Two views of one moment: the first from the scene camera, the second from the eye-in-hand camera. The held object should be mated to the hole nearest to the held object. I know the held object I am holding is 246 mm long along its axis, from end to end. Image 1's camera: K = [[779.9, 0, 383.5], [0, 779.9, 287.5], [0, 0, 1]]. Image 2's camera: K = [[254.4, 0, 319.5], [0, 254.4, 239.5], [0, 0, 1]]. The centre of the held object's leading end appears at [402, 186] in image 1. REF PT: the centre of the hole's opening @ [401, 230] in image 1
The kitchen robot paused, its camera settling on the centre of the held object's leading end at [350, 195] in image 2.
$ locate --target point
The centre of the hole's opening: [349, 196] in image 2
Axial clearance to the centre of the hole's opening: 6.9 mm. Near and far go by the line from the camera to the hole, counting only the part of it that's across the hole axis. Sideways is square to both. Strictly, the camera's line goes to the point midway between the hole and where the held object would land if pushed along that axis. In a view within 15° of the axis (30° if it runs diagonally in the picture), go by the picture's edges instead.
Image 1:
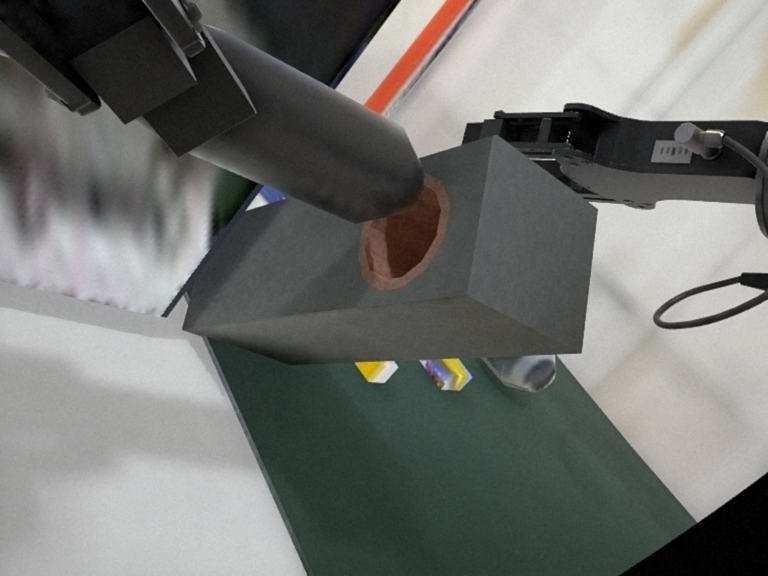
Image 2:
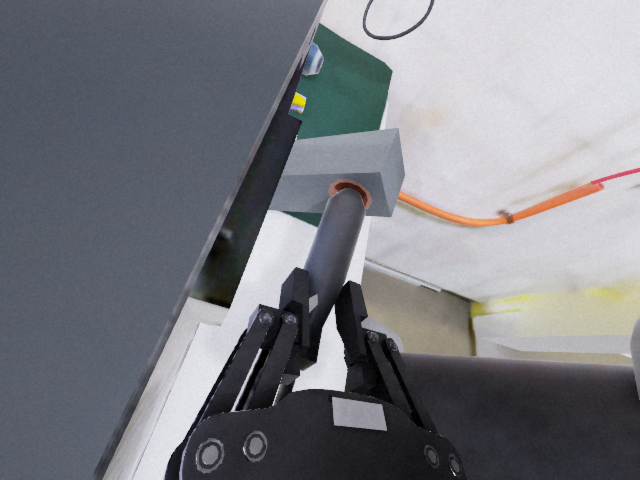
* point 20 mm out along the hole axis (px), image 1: [337, 196]
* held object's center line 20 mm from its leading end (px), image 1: [336, 155]
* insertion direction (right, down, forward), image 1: [0.71, 0.33, 0.62]
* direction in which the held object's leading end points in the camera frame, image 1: [0.70, 0.24, 0.67]
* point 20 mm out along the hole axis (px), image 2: [338, 219]
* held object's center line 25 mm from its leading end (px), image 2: [338, 230]
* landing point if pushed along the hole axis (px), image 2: [353, 188]
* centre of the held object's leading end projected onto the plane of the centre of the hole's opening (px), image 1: [422, 198]
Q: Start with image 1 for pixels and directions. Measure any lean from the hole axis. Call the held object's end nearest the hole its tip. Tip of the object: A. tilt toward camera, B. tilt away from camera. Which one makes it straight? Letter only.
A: A
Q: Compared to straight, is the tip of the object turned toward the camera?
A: No
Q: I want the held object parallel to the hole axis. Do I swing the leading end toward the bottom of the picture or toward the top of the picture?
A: down
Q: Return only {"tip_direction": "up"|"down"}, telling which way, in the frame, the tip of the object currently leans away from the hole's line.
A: {"tip_direction": "up"}
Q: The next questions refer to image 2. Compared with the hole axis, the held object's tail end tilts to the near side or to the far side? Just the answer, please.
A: far side
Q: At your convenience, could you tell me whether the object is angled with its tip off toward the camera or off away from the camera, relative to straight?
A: Toward
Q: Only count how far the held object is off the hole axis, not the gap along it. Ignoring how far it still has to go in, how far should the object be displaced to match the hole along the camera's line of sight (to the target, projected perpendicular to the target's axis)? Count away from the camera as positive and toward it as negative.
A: +9.0 mm
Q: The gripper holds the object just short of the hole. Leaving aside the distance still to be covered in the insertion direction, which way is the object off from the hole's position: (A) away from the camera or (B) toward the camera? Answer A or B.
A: B
